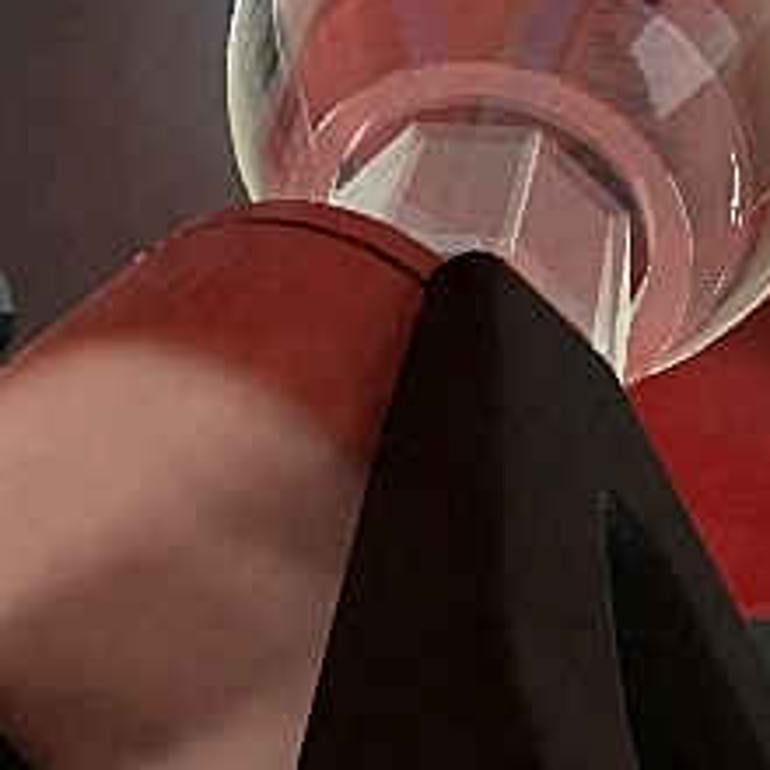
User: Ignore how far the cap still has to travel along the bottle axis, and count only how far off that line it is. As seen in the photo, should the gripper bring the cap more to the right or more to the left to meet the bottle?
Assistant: It should bring it more to the right.
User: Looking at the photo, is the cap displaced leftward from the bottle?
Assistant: Yes
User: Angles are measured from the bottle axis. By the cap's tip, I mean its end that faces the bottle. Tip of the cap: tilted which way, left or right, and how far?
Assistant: 9° to the right
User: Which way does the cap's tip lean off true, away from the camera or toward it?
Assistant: Away
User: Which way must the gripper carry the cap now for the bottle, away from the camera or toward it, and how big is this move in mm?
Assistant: Away from the camera, 1.7 mm.
